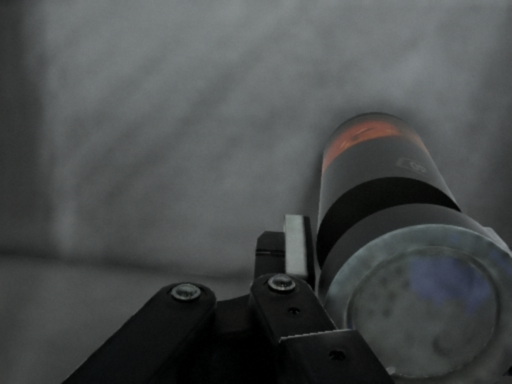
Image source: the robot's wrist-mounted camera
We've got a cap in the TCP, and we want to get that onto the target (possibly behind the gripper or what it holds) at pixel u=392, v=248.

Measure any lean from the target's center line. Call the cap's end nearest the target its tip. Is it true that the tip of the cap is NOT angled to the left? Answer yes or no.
no
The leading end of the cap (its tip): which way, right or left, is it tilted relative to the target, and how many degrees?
Left, 5.7°
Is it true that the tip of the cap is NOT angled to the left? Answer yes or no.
no
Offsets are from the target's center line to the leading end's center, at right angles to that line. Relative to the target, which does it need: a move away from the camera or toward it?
away
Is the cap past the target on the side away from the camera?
No
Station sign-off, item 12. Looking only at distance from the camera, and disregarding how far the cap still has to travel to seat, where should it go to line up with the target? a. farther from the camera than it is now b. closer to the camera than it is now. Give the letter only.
a
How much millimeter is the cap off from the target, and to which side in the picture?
2 mm to the right
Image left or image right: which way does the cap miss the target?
Image right
